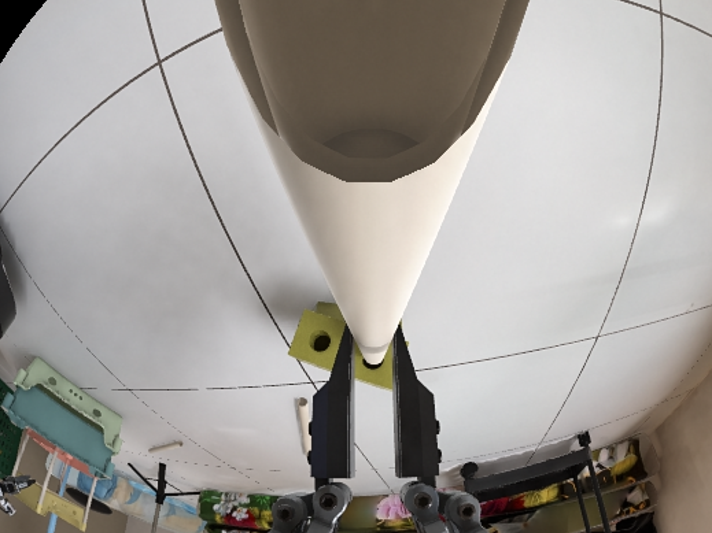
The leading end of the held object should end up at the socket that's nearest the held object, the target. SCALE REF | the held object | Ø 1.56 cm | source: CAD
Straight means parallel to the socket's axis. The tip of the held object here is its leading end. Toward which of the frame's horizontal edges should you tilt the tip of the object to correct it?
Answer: Toward the bottom edge
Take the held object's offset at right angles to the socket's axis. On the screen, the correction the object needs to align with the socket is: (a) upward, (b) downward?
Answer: (b) downward
